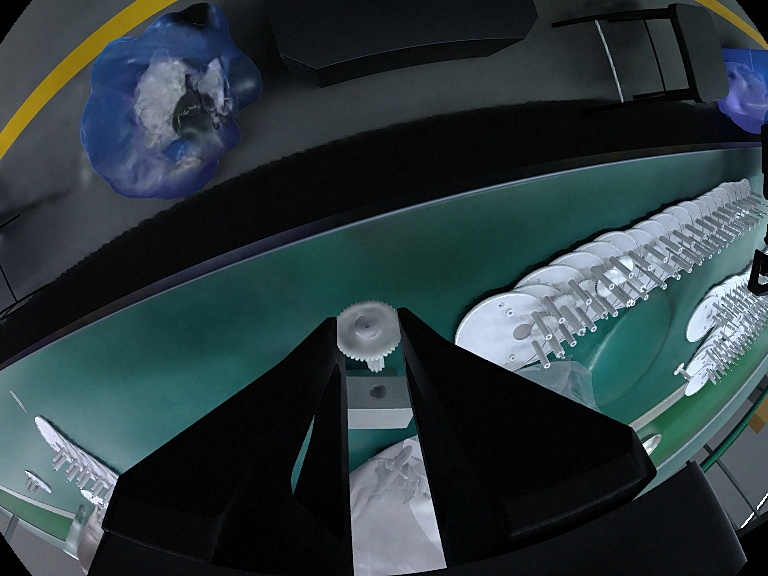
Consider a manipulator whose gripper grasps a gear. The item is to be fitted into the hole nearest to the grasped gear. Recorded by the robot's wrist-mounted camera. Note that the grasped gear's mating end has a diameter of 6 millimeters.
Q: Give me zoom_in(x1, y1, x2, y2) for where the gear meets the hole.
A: zoom_in(310, 290, 460, 440)
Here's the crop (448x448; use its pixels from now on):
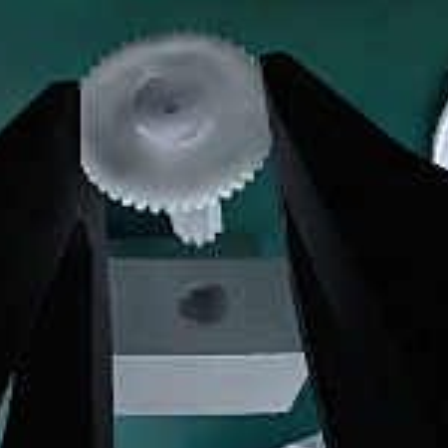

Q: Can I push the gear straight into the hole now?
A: Not yet. Swing the gear's tail end 9.3° to the right and 4.9° away from the viewer, pivoting on its leading end. Move the gear 2.5 mm to the right and 5.1 mm away from the viewer. Then guide it straight in.

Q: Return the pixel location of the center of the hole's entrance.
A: [203, 303]

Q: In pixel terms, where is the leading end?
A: [198, 224]

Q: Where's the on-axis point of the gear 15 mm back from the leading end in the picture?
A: [184, 165]

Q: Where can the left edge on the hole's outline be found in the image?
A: [177, 298]

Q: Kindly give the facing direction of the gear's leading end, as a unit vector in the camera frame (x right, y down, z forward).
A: [0.08, 0.63, 0.77]

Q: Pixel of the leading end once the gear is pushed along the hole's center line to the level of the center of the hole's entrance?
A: [182, 329]

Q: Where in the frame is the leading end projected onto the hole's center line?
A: [224, 193]

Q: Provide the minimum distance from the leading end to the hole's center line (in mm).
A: 5.6 mm
